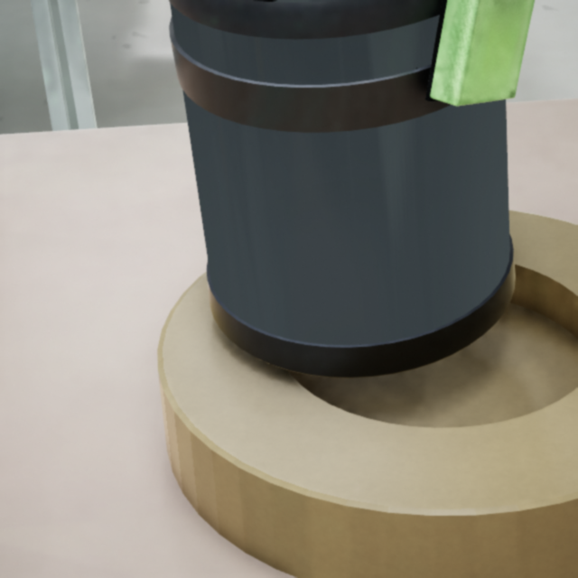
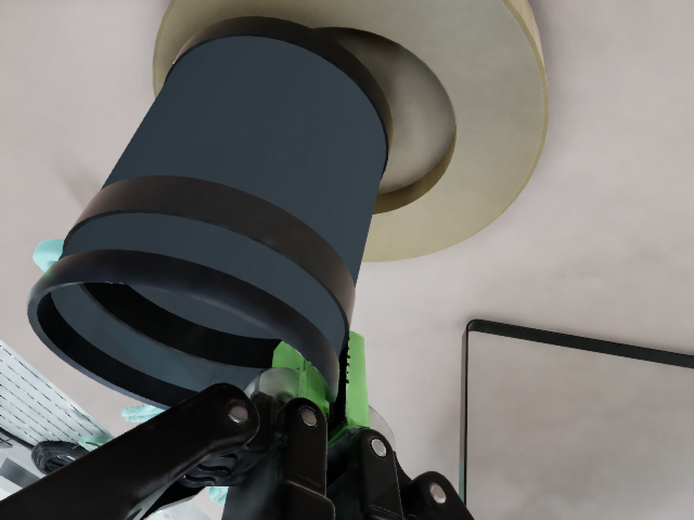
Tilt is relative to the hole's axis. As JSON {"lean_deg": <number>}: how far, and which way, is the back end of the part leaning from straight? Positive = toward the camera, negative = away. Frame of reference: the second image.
{"lean_deg": -5}

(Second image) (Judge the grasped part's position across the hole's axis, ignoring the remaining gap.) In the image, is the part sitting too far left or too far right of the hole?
Left

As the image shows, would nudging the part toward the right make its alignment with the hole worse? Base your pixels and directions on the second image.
No

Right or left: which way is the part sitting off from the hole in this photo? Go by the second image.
left

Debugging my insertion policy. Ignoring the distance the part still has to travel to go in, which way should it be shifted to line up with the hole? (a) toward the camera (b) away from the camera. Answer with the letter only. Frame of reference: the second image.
b

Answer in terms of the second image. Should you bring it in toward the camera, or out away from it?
Out away from it
